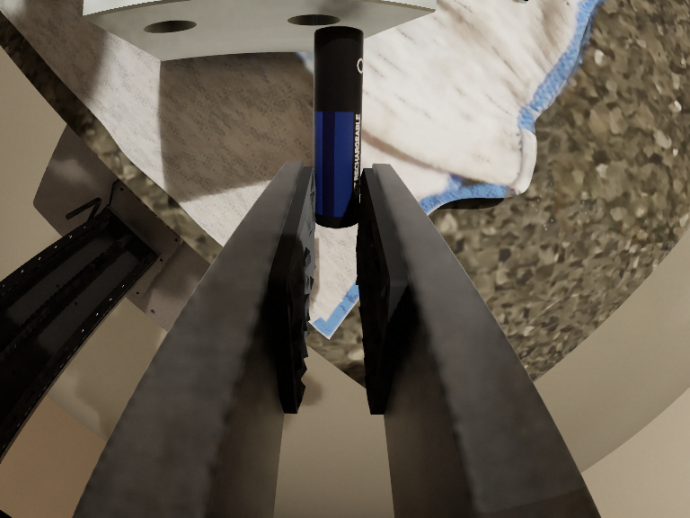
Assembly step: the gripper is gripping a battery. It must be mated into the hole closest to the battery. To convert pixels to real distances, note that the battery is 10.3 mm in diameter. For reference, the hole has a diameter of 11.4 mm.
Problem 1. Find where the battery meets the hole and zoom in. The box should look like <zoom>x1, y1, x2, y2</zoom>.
<zoom>210, 0, 480, 270</zoom>
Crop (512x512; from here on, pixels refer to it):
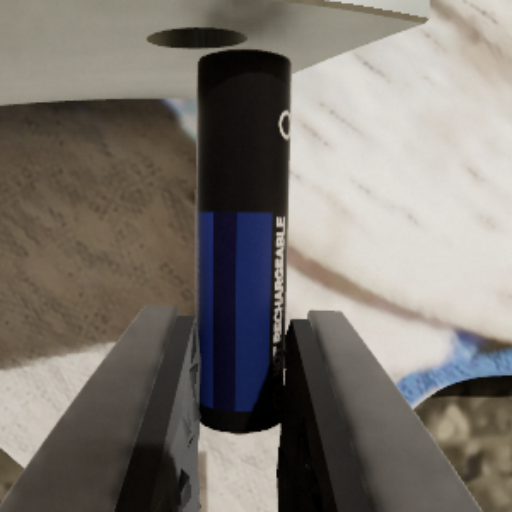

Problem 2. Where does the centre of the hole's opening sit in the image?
[196, 38]

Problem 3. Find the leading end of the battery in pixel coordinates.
[244, 55]

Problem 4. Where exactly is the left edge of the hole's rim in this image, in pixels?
[146, 40]

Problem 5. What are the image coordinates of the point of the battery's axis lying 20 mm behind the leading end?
[242, 228]

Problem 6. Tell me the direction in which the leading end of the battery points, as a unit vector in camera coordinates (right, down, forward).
[0.02, -0.91, -0.42]

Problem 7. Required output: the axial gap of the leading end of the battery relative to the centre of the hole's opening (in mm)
3

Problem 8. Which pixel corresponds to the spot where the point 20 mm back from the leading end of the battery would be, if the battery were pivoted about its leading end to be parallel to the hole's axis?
[242, 228]

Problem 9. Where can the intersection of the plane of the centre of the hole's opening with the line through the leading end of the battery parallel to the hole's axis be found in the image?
[245, 33]

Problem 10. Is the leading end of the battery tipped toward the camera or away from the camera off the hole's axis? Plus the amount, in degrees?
1° away

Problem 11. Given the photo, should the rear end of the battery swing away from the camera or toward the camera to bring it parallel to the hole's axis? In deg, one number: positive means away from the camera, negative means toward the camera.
1

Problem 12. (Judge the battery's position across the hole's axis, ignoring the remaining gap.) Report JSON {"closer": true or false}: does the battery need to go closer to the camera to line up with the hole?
{"closer": false}

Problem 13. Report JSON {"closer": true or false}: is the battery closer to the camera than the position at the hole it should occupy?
{"closer": true}

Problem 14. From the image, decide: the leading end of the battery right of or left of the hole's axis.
right

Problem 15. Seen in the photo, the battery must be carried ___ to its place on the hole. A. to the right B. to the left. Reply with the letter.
B

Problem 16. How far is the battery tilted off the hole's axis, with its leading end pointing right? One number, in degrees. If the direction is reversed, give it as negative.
0
